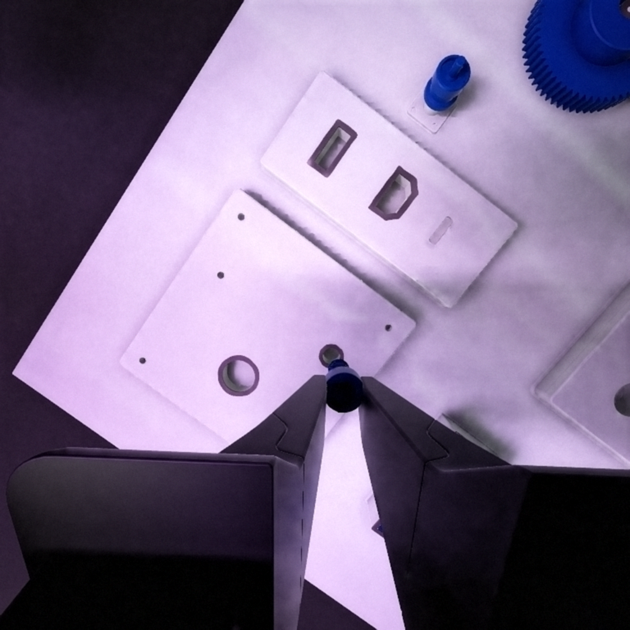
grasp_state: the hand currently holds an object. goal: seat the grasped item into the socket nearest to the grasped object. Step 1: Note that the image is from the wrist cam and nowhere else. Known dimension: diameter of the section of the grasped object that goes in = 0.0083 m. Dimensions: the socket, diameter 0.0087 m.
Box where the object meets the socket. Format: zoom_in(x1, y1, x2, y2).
zoom_in(260, 300, 360, 400)
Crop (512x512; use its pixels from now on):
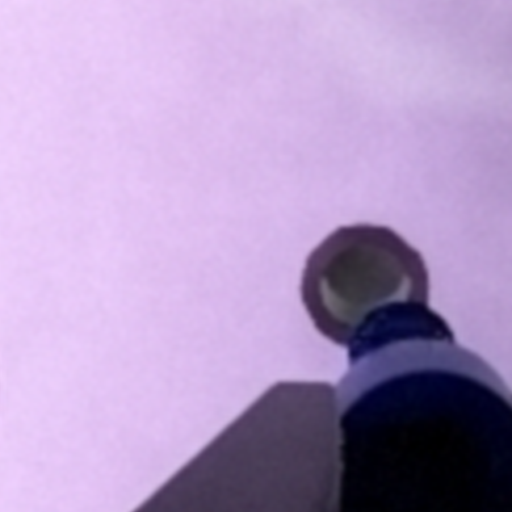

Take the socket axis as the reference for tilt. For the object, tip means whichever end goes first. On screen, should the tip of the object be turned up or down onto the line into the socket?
up

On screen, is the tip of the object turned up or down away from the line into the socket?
down

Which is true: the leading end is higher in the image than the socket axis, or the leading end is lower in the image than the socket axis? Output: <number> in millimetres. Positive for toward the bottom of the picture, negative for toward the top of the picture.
-4.1

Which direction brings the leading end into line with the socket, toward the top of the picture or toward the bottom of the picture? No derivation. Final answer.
Down

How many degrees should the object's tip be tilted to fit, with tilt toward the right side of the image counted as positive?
2°

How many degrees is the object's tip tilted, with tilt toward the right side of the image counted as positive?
-2°

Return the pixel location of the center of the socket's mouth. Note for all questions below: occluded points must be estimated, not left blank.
[365, 288]

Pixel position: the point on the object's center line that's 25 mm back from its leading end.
[426, 458]

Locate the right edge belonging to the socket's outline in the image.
[410, 289]

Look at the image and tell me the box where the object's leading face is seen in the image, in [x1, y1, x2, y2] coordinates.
[348, 299, 454, 402]

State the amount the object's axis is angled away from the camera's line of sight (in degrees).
16°

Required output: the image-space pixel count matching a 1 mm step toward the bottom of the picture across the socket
9.9

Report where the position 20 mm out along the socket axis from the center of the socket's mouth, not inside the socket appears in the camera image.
[367, 347]

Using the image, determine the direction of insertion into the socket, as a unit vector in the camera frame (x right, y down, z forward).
[0.04, -0.13, 0.99]

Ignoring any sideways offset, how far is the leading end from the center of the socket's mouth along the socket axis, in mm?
Hard to tell from nearly end-on: about 31 to 49 mm. A look from the side would settle it.

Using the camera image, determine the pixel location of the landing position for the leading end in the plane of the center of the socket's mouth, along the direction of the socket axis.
[390, 248]
